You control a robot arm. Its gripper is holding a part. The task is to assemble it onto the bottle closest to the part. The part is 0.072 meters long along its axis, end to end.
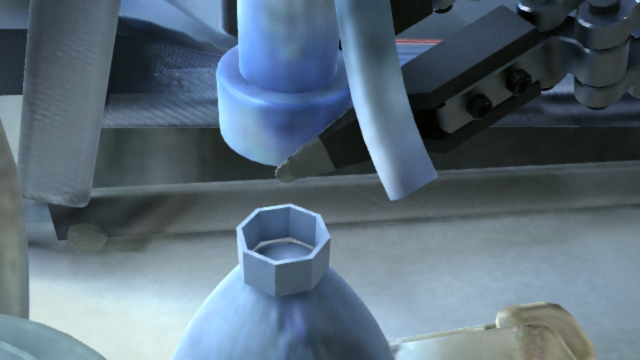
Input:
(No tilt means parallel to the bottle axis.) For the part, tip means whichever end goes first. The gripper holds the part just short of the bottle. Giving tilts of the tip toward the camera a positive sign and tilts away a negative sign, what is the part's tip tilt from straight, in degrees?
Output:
-7°
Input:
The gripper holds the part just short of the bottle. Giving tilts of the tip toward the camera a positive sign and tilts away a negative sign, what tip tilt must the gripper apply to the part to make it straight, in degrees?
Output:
+7°
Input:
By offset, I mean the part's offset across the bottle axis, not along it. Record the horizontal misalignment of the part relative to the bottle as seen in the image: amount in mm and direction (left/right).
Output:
0.9 mm right
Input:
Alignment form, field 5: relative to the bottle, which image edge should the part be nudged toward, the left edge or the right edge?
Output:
Left edge
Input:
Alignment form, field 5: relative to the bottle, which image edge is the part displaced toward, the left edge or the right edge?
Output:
Right edge
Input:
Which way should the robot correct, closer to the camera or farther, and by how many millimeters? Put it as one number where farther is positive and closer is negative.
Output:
+2.6 mm
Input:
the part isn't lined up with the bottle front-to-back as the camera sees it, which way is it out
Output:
forward, toward the camera
